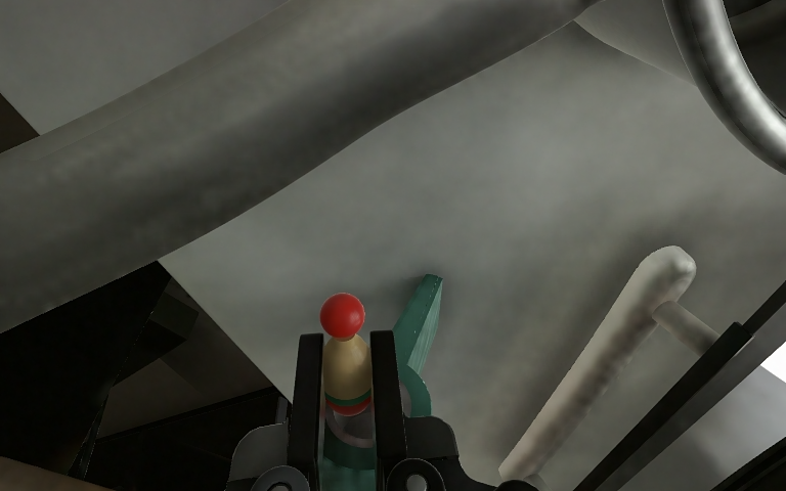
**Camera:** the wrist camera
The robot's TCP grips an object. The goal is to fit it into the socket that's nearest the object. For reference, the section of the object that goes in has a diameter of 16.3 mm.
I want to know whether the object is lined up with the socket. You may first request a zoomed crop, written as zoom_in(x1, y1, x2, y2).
zoom_in(250, 270, 450, 470)
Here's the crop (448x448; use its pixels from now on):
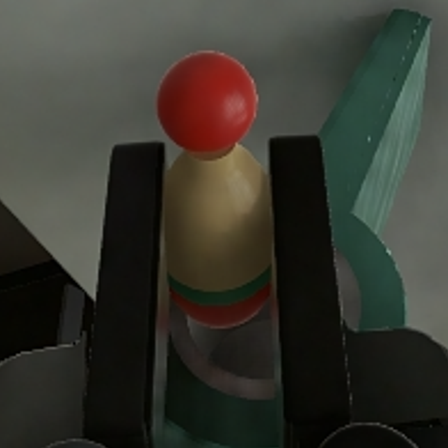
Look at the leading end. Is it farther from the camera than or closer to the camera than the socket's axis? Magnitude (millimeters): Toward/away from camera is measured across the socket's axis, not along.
Closer, 0.3 mm
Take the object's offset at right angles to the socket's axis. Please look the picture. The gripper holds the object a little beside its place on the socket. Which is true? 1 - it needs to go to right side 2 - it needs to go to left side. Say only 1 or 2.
1
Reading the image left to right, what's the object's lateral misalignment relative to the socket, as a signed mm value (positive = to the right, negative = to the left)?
-5.5 mm
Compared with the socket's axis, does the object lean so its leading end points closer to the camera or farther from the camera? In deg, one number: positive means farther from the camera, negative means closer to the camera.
-2.2
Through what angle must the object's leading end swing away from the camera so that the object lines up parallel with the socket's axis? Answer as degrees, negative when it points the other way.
2.2
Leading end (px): (224, 289)
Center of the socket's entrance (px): (264, 302)
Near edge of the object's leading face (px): (226, 333)
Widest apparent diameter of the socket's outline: 157 px
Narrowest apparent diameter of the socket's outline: 142 px
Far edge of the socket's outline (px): (258, 236)
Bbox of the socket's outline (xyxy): [187, 235, 342, 379]
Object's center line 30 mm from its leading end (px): (209, 133)
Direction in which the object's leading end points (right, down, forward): [0.00, 0.83, 0.56]
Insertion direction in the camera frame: [-0.01, 0.81, 0.59]
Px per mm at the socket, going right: 7.1
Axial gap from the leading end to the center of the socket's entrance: 4.8 mm
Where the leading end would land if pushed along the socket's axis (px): (226, 309)
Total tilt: 2.2°
